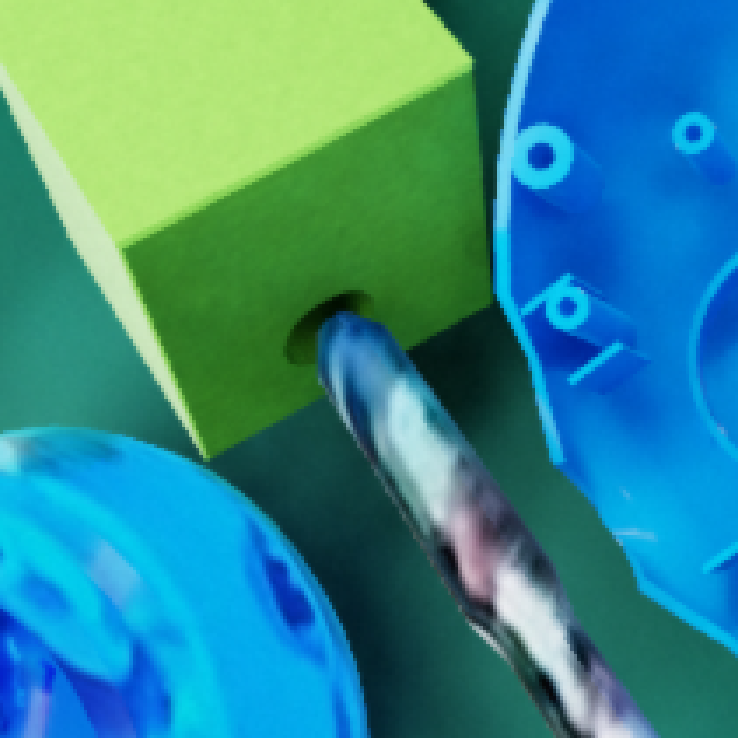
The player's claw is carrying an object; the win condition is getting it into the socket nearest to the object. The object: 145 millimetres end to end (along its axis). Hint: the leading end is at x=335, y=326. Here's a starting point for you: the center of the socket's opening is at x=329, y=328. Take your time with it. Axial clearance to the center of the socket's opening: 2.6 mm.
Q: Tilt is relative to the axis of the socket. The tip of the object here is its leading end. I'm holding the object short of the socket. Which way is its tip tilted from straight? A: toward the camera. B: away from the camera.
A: B
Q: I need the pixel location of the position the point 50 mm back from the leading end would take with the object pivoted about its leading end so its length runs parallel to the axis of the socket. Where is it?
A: x=524, y=598
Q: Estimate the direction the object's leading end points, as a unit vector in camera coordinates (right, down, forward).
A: [-0.47, -0.68, 0.56]
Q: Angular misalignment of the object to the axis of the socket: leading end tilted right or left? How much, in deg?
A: right, 1°
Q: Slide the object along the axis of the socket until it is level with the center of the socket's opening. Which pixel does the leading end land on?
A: x=326, y=313
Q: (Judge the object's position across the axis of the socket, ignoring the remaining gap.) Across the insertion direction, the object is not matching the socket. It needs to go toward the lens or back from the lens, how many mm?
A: Back from the lens, 4 mm.
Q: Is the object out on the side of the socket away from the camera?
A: No
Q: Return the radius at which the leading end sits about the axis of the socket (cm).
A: 0.4 cm
